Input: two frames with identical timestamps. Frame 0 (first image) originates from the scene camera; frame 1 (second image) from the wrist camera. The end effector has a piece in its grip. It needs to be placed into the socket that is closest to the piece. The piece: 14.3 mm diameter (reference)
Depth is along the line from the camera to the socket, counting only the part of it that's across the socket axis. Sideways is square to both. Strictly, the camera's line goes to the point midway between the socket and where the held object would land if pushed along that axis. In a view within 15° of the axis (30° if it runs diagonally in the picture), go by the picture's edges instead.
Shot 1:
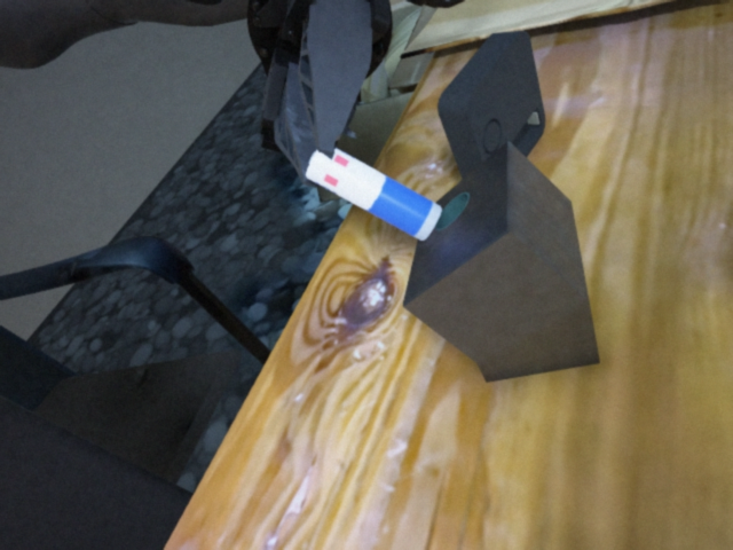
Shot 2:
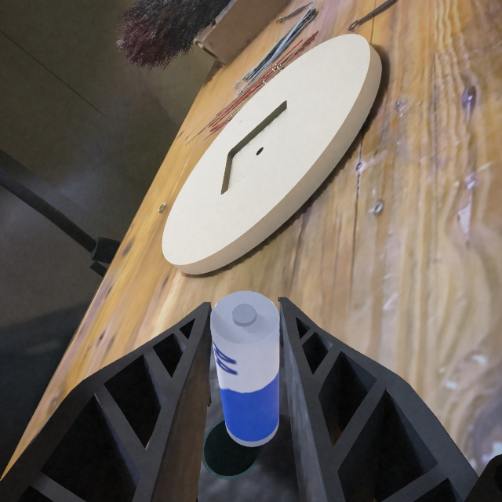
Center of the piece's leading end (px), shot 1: [432, 224]
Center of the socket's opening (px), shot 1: [451, 211]
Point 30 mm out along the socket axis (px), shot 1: [390, 157]
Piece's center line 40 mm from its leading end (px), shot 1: [336, 171]
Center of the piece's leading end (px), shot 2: [252, 422]
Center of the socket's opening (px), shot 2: [232, 445]
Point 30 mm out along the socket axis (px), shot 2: [192, 393]
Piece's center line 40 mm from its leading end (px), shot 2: [246, 340]
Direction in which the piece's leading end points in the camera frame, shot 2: [0.04, 0.67, 0.74]
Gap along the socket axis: 2.2 mm
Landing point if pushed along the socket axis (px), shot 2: [254, 425]
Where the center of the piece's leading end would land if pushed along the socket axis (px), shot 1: [437, 228]
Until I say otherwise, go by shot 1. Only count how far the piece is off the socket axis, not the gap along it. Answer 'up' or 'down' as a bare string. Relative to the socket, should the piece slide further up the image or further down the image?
up
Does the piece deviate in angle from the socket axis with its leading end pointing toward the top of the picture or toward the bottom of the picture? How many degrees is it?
Up, 11 degrees
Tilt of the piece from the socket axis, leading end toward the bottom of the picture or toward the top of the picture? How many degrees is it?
Up, 11 degrees
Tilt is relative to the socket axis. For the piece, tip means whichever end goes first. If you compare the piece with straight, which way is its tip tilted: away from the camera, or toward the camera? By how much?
Toward the camera, 9 degrees
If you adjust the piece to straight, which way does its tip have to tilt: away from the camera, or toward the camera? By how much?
Away from the camera, 9 degrees
